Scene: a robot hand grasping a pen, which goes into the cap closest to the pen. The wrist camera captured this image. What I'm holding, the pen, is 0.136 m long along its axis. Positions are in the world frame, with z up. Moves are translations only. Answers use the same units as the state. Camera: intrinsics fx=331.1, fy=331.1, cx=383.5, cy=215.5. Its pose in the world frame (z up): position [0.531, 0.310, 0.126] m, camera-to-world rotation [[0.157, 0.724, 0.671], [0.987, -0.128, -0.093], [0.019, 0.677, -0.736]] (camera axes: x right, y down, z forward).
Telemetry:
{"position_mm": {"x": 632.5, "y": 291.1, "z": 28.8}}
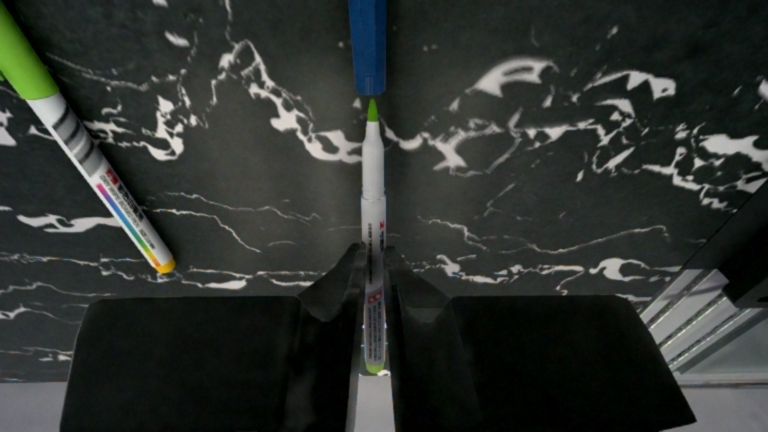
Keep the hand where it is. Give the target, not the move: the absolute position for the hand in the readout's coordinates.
{"x": 632.5, "y": 291.1, "z": 28.8}
